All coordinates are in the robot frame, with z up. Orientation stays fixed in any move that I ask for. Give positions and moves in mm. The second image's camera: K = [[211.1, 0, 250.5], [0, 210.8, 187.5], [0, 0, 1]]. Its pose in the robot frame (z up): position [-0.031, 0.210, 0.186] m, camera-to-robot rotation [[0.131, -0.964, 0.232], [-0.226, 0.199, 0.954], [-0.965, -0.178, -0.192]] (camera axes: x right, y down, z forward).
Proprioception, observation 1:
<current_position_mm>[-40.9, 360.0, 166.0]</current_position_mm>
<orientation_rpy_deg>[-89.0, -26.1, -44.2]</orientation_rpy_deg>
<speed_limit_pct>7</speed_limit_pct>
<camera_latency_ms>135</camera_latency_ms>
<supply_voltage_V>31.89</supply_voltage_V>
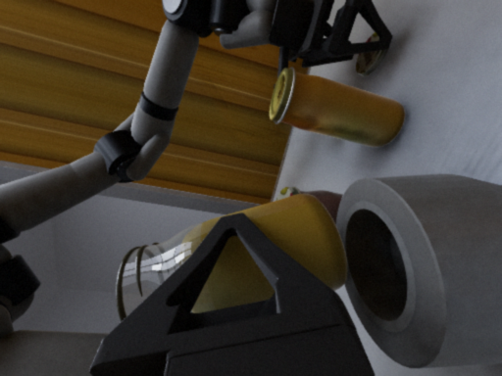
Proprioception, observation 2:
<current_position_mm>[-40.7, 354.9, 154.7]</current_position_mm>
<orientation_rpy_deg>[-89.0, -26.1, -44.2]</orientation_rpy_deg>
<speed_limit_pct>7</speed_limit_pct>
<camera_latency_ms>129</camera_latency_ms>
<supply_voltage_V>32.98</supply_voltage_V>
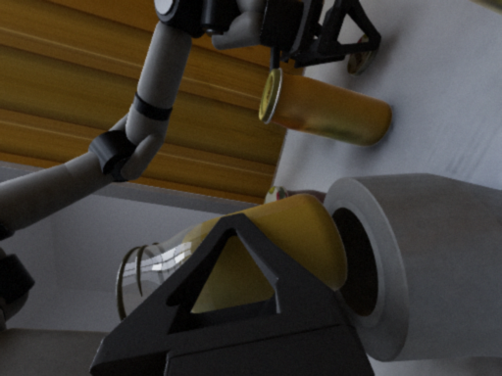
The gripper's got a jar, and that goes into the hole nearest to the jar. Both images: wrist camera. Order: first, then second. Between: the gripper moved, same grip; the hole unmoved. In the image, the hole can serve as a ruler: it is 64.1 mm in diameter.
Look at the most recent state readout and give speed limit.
7%

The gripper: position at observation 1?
[-40.9, 360.0, 166.0]
